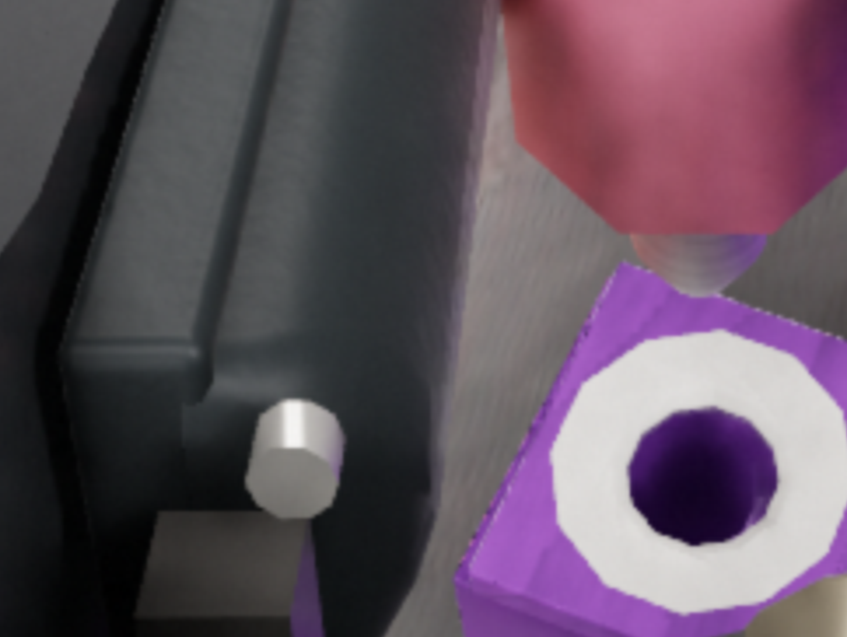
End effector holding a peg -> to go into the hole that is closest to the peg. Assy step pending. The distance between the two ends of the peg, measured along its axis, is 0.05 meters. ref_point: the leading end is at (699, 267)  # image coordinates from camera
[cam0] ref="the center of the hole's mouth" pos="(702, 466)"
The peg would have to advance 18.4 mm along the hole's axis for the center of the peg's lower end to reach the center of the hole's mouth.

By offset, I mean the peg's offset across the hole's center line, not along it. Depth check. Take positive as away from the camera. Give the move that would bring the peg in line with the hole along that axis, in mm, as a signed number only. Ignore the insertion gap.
-3.9

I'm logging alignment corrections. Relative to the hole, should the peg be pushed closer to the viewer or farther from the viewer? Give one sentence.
It should be pushed closer to the viewer.

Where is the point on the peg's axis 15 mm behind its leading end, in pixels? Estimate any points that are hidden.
(698, 133)

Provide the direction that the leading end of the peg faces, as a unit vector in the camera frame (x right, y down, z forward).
[-0.03, 0.63, 0.78]

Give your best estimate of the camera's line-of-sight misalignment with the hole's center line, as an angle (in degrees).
26

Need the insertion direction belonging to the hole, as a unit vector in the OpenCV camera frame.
[-0.03, 0.64, 0.77]

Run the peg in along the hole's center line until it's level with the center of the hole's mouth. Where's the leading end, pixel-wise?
(701, 410)
